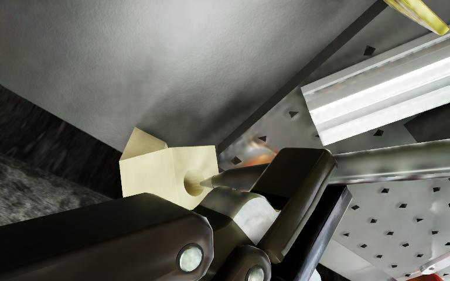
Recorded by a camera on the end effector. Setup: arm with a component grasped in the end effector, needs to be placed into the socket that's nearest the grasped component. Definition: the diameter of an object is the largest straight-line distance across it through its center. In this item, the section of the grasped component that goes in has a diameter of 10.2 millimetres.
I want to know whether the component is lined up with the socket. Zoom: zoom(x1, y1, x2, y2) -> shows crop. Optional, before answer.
zoom(160, 140, 270, 250)
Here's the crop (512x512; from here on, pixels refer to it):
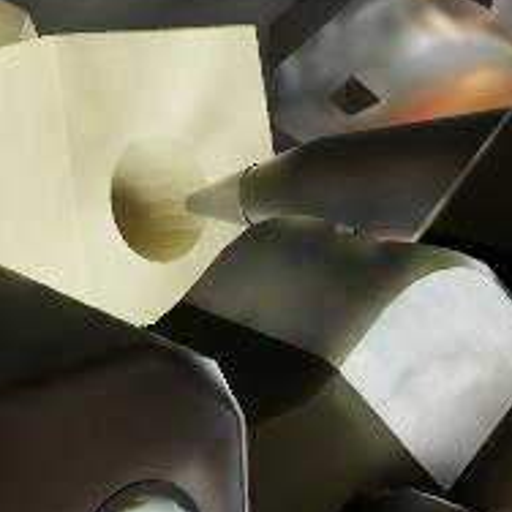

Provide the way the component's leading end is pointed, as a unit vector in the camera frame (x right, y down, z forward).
[-0.73, 0.17, 0.66]

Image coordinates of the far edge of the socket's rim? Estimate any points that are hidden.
(208, 191)

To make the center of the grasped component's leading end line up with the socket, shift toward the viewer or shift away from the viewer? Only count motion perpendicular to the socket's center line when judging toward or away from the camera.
away

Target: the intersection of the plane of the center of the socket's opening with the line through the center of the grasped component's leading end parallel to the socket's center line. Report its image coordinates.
(146, 209)

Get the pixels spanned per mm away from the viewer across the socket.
7.1

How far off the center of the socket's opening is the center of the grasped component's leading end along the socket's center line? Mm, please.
7.1 mm

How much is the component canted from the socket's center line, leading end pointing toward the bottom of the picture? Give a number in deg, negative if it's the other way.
-1

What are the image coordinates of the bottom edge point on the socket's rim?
(167, 263)

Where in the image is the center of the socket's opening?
(161, 197)

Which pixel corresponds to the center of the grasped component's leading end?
(192, 203)

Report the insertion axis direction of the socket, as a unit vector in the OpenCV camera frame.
[-0.73, 0.18, 0.66]

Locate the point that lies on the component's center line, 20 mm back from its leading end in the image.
(340, 188)
